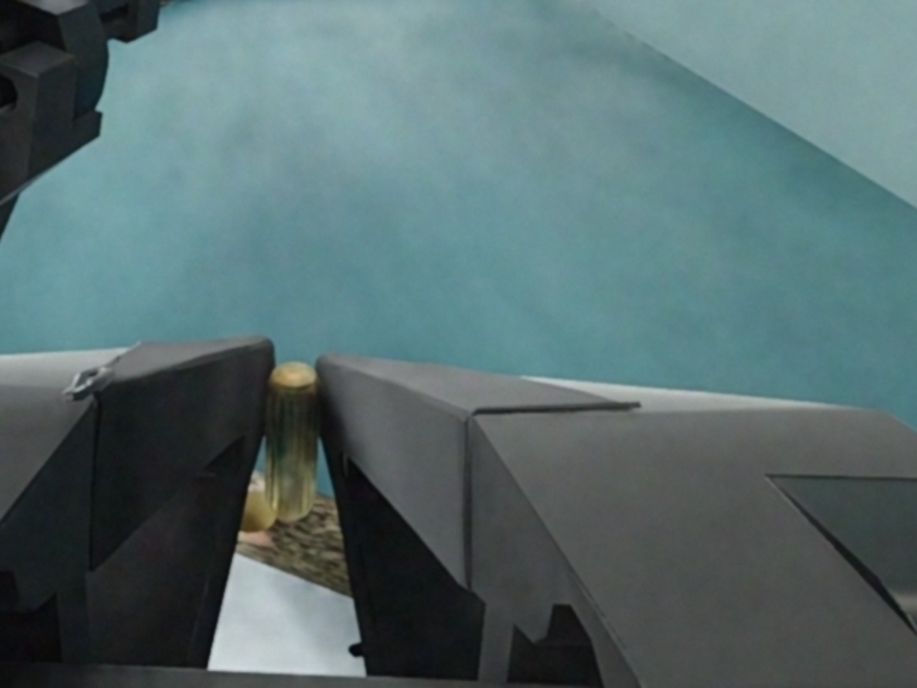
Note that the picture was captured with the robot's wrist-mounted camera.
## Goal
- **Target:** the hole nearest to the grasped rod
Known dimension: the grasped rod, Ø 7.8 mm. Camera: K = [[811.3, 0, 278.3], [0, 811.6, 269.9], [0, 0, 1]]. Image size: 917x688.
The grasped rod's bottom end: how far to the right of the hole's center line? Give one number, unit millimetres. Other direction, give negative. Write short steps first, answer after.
Lower end at [289, 507], hole at [250, 511]
Gap along the axis ≈ 1.5 mm
Pushed straight in, it lands at [289, 513]
Its miss has a component of 39.0 px to the right
Scale that way ≈ 6.48 px/mm
Offset = 39.0 / 6.48 = 6.0 mm
So: 6.0
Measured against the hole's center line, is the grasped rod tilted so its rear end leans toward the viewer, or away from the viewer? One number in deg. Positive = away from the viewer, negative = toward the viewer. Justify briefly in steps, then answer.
If it were straight, the grasped rod would be seen about 40° from end-on
It's seen about 46° from end-on
Its rear end leans 46 - 40 = 6° away from the viewer, so its lower end points toward the viewer
So: 6
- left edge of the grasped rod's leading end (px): [266, 506]
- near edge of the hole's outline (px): [250, 533]
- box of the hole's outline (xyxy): [224, 491, 276, 533]
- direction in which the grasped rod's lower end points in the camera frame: [-0.02, 0.89, 0.46]
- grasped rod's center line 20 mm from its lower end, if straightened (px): [290, 411]
